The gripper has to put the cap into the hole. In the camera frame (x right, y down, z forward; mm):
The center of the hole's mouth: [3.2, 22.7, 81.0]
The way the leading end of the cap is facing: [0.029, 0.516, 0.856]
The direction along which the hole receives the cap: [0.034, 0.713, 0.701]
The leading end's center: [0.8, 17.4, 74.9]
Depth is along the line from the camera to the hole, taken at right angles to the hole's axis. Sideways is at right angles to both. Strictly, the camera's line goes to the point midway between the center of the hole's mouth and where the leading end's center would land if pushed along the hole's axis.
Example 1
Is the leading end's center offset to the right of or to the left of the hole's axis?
left
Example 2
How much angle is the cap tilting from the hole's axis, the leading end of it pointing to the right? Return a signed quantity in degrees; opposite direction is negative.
0
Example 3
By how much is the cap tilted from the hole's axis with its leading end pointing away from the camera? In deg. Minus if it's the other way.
14
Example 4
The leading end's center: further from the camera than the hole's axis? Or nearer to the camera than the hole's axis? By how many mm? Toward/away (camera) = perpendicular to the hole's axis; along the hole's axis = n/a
nearer, 1 mm
